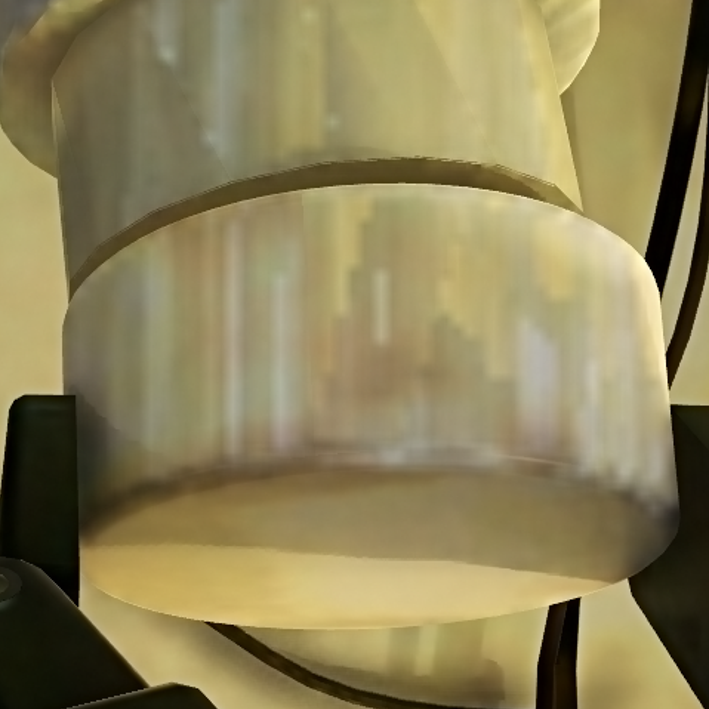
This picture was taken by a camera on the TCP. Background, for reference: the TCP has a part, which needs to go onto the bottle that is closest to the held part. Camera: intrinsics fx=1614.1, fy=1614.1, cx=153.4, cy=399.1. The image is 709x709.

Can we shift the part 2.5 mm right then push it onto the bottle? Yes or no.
No. That move goes the wrong way. Swing the part's tail end 5 deg right and 3 deg away from the camera, pivoting on its leading end. Move the part 2.5 mm left. Then push it straight on.

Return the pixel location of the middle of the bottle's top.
(324, 281)

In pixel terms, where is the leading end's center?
(354, 319)

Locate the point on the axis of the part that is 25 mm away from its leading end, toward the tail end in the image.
(366, 546)

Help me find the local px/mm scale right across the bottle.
9.4

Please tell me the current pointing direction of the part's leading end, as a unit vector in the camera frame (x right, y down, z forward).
[0.00, -0.93, 0.37]

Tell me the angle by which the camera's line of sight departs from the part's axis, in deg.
66 deg

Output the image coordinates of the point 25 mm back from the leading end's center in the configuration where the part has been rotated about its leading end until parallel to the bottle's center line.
(389, 548)

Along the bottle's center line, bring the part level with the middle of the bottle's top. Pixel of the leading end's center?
(347, 276)
